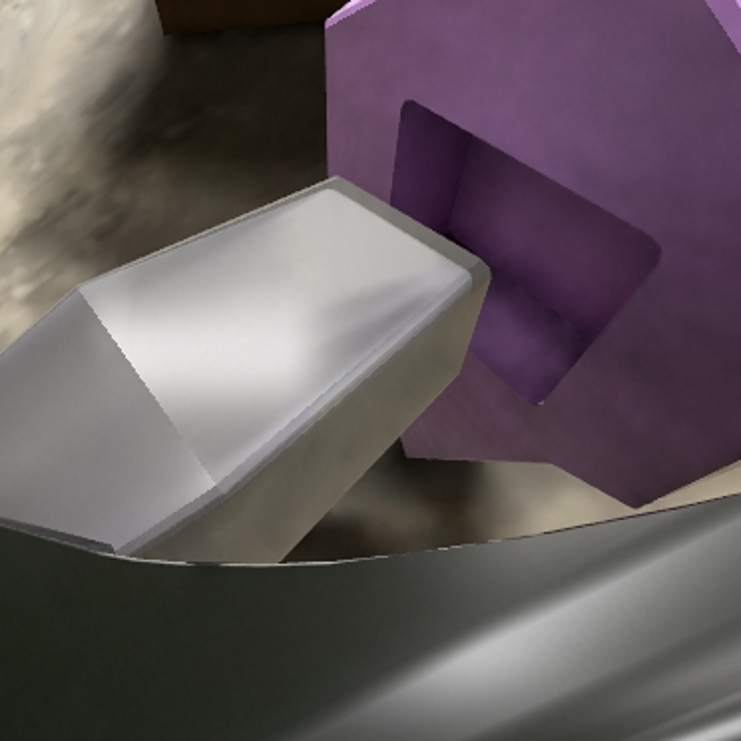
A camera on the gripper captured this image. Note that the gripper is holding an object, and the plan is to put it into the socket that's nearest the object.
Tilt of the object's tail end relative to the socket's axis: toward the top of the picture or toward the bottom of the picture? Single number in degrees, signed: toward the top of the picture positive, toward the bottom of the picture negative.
-4
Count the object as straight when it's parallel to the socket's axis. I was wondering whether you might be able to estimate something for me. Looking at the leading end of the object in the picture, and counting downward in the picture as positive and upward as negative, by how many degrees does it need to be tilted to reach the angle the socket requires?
+4°
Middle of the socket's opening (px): (475, 264)
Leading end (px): (397, 279)
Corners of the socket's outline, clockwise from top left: (402, 94), (671, 247), (536, 410), (381, 273)
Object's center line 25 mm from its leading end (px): (266, 372)
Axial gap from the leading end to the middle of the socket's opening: 9.9 mm
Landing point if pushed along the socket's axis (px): (459, 241)
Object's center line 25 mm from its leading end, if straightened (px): (259, 364)
